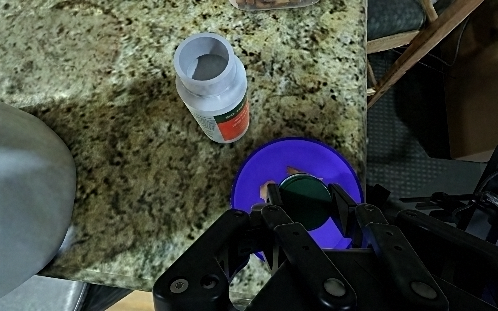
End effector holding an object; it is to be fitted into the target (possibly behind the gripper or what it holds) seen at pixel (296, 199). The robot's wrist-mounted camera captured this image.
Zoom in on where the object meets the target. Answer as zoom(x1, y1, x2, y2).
zoom(150, 50, 410, 310)
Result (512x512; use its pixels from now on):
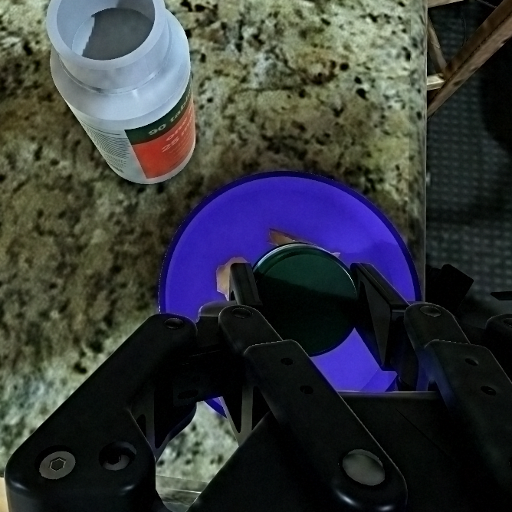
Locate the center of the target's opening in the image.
(289, 295)
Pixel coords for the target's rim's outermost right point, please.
(415, 295)
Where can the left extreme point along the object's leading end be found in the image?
(244, 293)
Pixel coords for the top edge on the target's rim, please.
(283, 175)
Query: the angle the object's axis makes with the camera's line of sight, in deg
19.0 degrees
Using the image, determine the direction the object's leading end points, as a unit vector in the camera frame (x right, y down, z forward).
[0.02, -0.07, 1.00]
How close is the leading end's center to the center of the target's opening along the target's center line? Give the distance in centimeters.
Unclear when looking along the axis: about 1.80 to 3.90 cm. A side view would help.
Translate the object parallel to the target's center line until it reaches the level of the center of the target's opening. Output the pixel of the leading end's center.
(284, 296)
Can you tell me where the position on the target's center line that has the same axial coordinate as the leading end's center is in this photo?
(301, 292)
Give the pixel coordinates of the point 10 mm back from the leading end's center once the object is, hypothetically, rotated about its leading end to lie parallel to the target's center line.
(302, 292)
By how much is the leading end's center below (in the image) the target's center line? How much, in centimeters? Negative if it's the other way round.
0.04
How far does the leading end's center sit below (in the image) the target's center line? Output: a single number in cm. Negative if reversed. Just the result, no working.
0.04
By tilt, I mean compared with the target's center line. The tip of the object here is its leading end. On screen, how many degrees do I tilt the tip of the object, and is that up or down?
17.4°, down
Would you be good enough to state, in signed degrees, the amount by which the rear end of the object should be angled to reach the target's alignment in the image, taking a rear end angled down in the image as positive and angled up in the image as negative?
-17.4°
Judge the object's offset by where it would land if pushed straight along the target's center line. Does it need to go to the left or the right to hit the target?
right
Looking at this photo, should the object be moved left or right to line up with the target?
It should be moved right.
